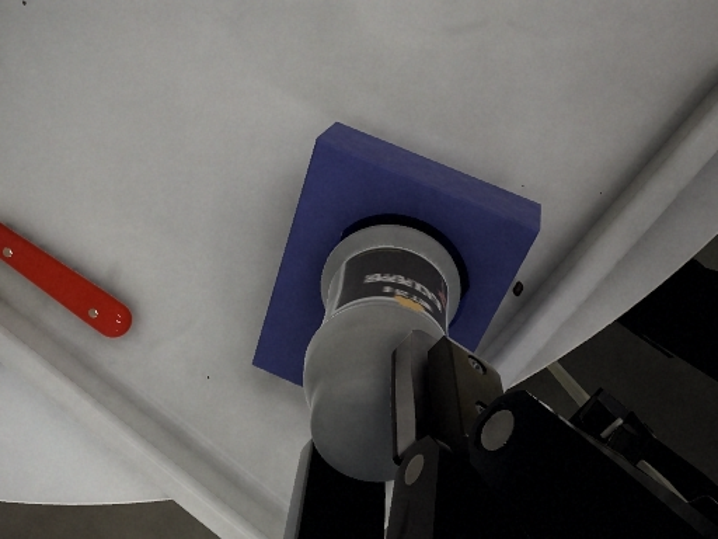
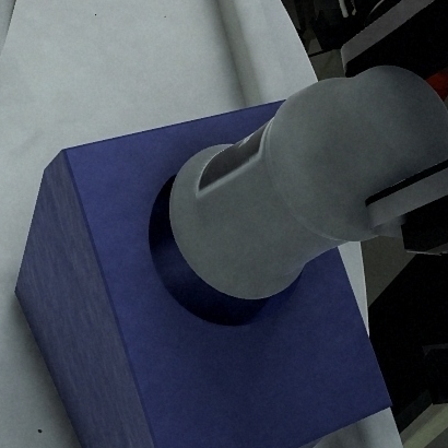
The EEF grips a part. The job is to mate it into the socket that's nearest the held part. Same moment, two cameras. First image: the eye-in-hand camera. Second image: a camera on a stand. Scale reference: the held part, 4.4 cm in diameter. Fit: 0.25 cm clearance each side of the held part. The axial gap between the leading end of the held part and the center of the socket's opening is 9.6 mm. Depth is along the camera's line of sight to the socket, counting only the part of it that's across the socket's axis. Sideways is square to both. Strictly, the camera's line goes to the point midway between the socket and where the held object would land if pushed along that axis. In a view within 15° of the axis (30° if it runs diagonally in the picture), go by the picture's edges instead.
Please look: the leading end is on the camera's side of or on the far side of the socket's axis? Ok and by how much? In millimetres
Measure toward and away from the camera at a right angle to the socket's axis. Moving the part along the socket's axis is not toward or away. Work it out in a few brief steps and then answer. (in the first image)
The first image: leading end at (390, 287), socket at (395, 282)
The second image: leading end at (238, 222), socket at (229, 239)
Let g be the gap along the axis, d the offset away from the first image's camera, and s the offset to the right in the first image
s ≈ -0.8 mm
In the first image it looks 2.1 mm out along the axis: 0.51 g + 0.86 d = 2.1
In the second image it looks -3.3 mm across the axis (down is positive): 0.99 d + 0.15 s = -3.3
Solving: g = 9.5 mm, d = -3.2 mm
Answer: Camera's side, 3.2 mm
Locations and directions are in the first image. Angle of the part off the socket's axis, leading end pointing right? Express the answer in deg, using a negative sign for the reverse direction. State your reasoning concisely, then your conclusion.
Leading end at (390, 287)
50 mm back along its center line: (378, 382)
If it were straight, that would be at (346, 382)
The difference has a component of 29.4 px right
At about 4.05 px/mm, that's 29.4 / 4.05 = 7.3 mm
Its rear end leans asin(7.3 / 50) = 8° that way, so its leading end points left
Answer: -8
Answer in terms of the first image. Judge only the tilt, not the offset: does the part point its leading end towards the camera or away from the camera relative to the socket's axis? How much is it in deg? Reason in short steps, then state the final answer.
If it were straight, the part would be seen about 32° from end-on
It's seen about 28° from end-on
Its rear end leans 32 - 28 = 4° towards the camera, so its leading end points away from the camera
Answer: Away, 4 degrees
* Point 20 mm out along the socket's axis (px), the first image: (381, 312)
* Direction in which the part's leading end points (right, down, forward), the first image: [0.10, -0.45, 0.89]
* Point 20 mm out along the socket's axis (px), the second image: (261, 224)
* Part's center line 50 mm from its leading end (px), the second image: (351, 154)
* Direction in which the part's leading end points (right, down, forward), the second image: [-0.50, 0.34, 0.80]
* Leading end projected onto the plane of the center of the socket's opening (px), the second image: (224, 229)
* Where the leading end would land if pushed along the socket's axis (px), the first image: (396, 273)
